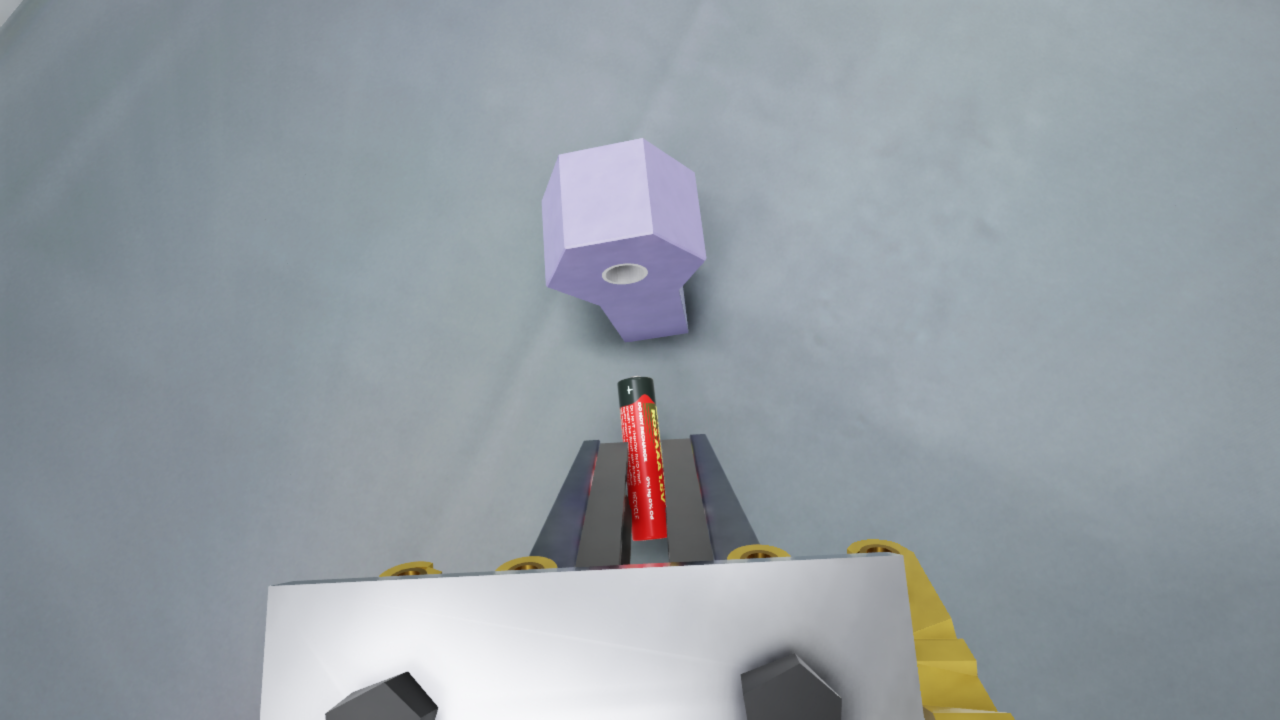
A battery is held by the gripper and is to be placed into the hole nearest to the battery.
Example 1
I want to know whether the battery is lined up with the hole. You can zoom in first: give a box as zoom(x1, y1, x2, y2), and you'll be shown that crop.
zoom(500, 100, 870, 470)
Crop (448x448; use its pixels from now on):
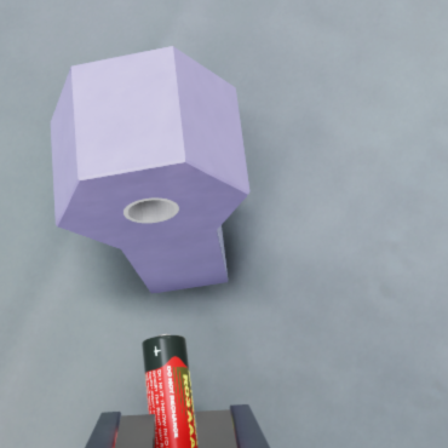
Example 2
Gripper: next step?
Tilt the battery's rear end 5° toward the camera, pivoting on its leading end. Then guide it straight in.
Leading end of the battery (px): (163, 335)
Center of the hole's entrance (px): (151, 210)
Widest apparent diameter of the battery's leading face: 44 px
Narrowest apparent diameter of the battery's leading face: 10 px
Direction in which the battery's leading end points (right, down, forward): [-0.10, -0.97, 0.24]
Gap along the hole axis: 32 mm
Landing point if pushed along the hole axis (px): (151, 210)
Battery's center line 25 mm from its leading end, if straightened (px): (173, 442)
